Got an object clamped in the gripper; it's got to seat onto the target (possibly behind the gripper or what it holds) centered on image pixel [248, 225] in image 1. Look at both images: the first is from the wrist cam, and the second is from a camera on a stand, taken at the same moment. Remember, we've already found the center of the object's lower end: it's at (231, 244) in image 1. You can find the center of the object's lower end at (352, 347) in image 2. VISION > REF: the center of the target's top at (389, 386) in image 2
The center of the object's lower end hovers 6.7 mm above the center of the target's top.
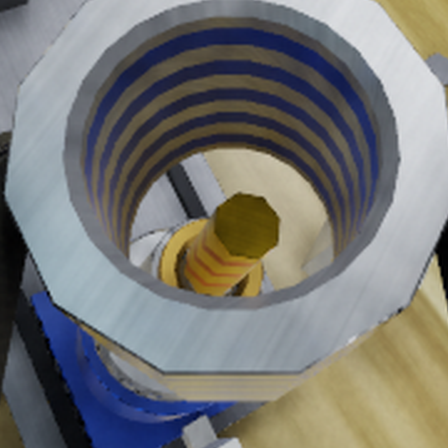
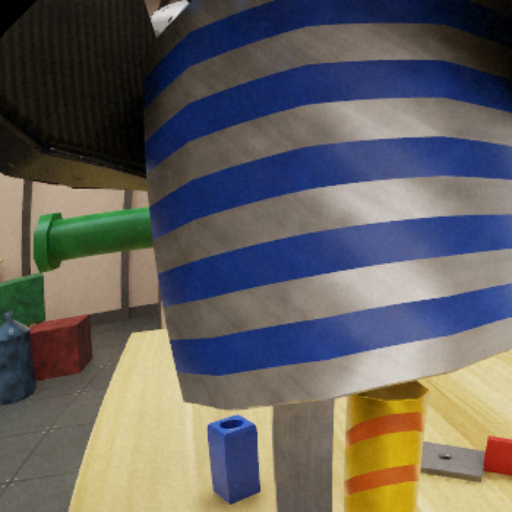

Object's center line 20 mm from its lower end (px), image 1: (231, 207)
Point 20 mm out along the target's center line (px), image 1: (280, 187)
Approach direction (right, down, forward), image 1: [-0.23, 0.43, 0.88]
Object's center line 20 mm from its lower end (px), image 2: (338, 202)
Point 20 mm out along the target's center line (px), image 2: (406, 252)
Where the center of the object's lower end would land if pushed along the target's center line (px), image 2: (349, 393)
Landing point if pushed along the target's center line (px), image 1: (222, 255)

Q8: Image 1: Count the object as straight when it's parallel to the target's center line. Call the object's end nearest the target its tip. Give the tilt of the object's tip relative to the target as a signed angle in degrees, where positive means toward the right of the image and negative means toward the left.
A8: +13°

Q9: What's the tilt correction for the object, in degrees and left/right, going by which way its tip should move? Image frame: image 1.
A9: 13° left

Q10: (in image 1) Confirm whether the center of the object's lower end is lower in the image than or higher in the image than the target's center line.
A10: Lower

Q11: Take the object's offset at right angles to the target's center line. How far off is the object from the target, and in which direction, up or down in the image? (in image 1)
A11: 5.3 mm down

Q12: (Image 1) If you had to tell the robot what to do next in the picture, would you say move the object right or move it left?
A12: I'd say move it right.

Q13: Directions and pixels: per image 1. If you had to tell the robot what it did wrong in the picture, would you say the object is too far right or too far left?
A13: I'd say it's too far left.

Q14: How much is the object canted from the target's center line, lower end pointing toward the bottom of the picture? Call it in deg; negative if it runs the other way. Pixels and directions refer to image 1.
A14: -1
